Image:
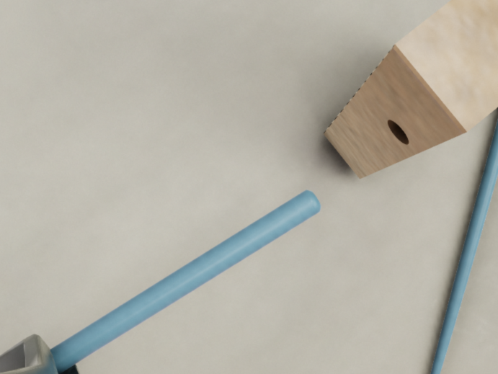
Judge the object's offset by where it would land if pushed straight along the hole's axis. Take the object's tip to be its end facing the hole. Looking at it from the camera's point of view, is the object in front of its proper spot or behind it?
front
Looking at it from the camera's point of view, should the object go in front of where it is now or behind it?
behind
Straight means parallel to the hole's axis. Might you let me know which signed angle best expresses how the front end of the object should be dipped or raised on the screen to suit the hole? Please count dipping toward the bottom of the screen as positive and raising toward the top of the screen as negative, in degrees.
-7°
